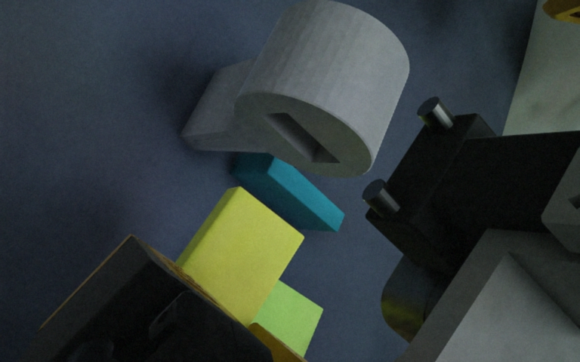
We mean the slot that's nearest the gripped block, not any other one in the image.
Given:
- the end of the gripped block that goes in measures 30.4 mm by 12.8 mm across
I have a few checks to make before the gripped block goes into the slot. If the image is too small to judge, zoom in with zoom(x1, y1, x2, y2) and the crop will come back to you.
zoom(150, 70, 430, 350)
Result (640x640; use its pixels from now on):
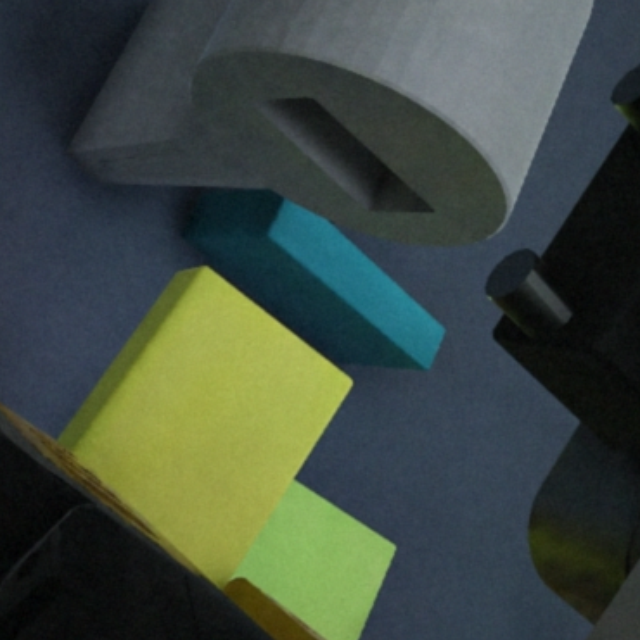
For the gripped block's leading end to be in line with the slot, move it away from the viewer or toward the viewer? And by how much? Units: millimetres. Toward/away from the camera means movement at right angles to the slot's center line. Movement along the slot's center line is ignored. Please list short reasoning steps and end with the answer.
Leading end at (267, 323), slot at (344, 158)
Gap along the axis ≈ 32.3 mm
Pushed straight in, it lands at (346, 153)
Its miss has a component of 5.3 px toward the viewer
Scale that way ≈ 2.57 px/mm
Offset = 5.3 / 2.57 = 2.1 mm
Final answer: Away, 2.1 mm
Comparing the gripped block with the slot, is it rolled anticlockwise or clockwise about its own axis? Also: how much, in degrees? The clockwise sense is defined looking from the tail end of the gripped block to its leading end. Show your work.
Across its leading end, its midline runs from (191, 264) to (339, 380)
Matched to the slot, that would run from (207, 264) to (321, 377)
So it's rolled about 20° anticlockwise
Final answer: Anticlockwise, 20°
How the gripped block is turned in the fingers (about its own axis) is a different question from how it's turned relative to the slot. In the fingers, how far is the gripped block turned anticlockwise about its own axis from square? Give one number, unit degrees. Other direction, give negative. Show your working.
Across its leading end, its midline runs from (191, 264) to (339, 380)
Square in the fingers, that would run from (195, 263) to (334, 380)
So it's rolled about 7° anticlockwise
Final answer: 7
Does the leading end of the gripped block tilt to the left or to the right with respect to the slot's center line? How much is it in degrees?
Right, 9°
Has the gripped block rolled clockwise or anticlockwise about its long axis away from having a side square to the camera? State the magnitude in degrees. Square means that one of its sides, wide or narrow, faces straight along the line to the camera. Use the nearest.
Clockwise, 16°
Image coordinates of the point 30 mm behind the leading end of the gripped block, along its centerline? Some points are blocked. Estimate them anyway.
(157, 487)
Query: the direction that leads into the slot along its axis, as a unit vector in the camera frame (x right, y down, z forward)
[0.39, -0.85, 0.35]
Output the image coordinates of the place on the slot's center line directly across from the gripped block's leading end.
(265, 327)
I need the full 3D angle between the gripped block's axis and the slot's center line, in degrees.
9°
